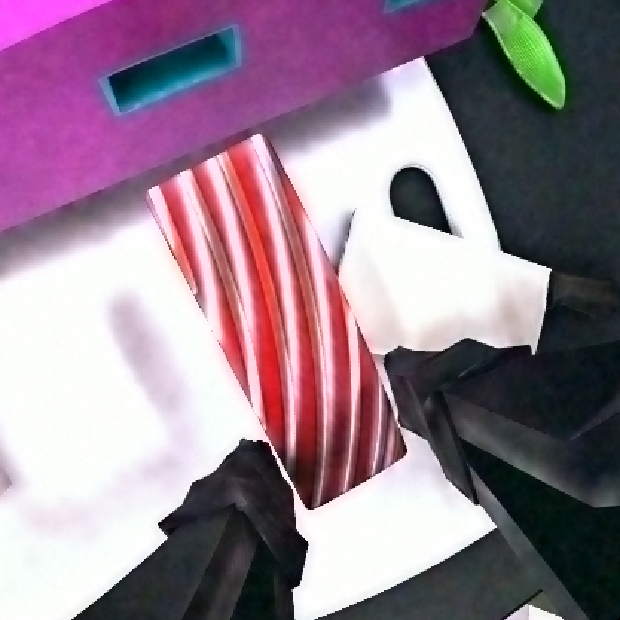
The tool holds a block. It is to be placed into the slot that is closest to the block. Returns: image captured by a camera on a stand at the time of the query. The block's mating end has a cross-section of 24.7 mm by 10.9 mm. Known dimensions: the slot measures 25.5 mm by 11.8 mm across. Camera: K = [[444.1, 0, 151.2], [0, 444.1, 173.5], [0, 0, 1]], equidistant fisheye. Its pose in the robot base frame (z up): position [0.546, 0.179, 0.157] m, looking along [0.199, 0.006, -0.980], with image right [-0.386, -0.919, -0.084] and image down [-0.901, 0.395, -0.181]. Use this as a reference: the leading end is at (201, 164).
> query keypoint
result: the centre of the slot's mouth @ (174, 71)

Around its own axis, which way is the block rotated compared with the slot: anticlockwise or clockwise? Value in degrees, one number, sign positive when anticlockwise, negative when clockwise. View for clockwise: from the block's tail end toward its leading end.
-1
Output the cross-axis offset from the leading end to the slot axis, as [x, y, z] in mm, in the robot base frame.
[2.2, -2.2, 7.4]
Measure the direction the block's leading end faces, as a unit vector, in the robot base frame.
[0.99, 0.07, 0.10]
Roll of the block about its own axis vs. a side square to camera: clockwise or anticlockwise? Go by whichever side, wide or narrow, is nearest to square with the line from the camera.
clockwise
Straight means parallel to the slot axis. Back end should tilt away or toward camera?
toward
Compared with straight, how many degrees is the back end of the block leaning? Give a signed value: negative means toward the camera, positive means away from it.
+23°
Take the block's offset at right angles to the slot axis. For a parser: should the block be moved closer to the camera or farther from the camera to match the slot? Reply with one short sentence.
It should be moved closer to the camera.
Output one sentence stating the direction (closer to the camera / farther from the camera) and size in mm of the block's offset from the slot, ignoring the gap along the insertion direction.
The block is 7.4 mm farther from the camera.
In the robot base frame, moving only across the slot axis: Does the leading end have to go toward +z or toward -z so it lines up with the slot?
+z
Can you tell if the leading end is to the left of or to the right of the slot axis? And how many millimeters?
3.1 mm left
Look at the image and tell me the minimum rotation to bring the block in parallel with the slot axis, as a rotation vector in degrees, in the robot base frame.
[-1, 22, -5]
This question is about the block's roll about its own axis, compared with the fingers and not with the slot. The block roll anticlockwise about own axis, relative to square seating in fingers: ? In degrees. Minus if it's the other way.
-9
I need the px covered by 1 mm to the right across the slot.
5.2
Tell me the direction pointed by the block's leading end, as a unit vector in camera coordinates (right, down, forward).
[-0.45, -0.89, 0.10]
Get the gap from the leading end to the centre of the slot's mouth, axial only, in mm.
16.7
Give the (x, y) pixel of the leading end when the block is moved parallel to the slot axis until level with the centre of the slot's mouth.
(170, 98)
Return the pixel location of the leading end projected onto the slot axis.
(209, 139)
